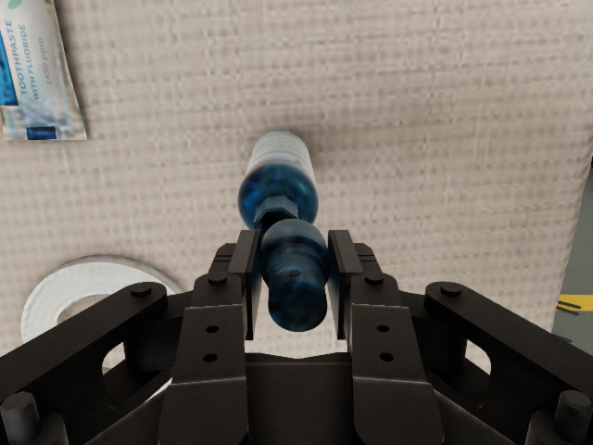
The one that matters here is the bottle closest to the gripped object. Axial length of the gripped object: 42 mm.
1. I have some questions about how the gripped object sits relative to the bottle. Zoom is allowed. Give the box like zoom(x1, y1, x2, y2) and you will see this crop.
zoom(200, 170, 350, 320)
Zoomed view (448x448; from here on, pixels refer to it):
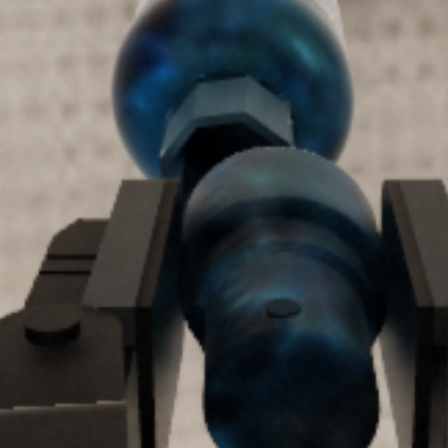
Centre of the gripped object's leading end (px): [280, 233]
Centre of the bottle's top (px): [228, 178]
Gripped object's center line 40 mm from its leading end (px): [280, 400]
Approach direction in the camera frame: [-0.01, -0.34, 0.94]
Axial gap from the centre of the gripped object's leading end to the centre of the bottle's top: 14.1 mm
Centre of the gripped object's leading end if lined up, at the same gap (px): [225, 218]
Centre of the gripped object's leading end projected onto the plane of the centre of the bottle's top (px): [279, 192]
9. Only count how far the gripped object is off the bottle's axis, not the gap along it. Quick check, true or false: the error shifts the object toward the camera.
False
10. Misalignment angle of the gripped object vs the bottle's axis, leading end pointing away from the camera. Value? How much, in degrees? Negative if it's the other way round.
-1
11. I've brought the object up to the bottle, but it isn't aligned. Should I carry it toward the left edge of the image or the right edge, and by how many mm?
The left edge, 7.0 mm
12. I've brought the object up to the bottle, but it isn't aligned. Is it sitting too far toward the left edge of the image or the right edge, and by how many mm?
The right edge, 7.0 mm
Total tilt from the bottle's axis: 1°
